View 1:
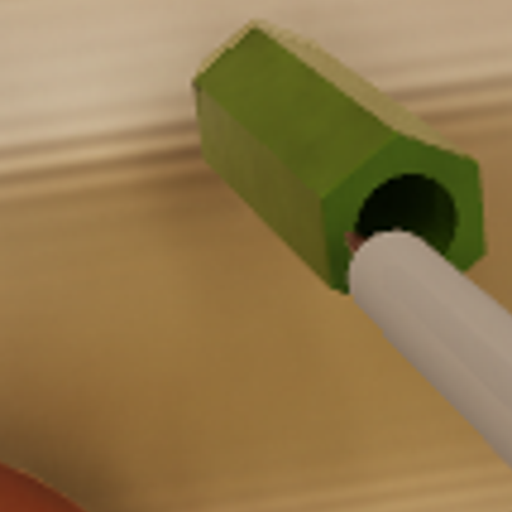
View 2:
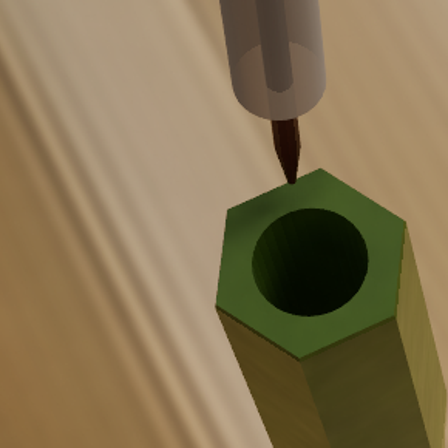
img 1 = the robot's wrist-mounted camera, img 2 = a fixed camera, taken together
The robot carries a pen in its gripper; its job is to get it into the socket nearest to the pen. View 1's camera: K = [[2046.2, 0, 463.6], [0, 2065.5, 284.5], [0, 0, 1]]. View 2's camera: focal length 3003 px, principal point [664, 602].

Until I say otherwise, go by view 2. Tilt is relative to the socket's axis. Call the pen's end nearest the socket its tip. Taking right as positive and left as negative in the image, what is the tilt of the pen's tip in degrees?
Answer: -6°

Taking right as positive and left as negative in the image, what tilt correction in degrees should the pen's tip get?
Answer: 6°

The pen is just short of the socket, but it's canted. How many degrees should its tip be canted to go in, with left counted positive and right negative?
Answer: -6°

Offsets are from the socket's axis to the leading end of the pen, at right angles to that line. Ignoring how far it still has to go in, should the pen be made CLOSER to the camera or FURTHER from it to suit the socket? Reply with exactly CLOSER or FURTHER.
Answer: CLOSER

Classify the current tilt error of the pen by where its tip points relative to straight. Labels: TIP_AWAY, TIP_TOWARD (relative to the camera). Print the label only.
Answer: TIP_TOWARD
